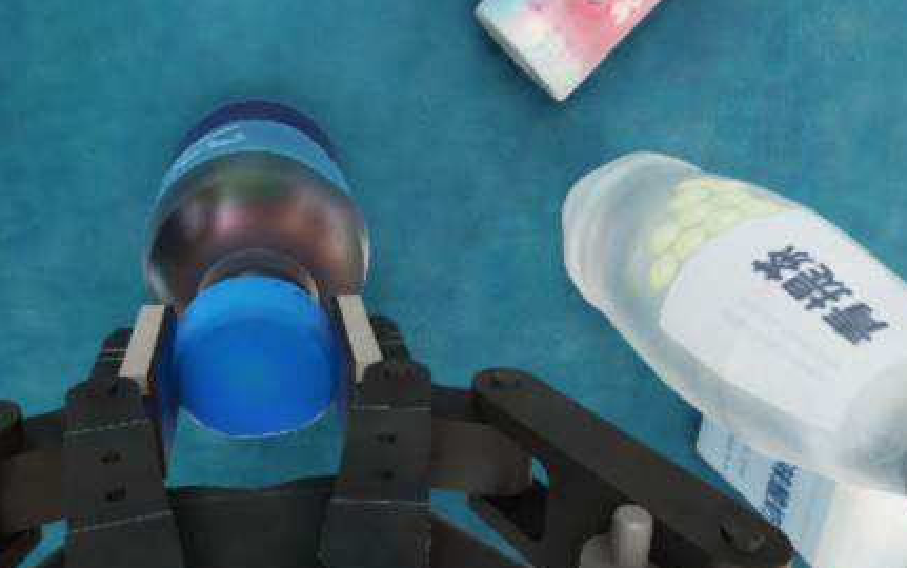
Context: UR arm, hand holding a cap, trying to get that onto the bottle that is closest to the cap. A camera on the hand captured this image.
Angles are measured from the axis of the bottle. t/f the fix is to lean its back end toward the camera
true

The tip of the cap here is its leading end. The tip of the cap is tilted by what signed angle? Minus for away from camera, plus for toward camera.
+7°

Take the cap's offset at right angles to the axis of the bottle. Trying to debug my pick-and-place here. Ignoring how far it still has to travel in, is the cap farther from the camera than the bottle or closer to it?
Farther

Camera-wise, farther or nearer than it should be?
Farther

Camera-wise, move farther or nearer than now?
Nearer
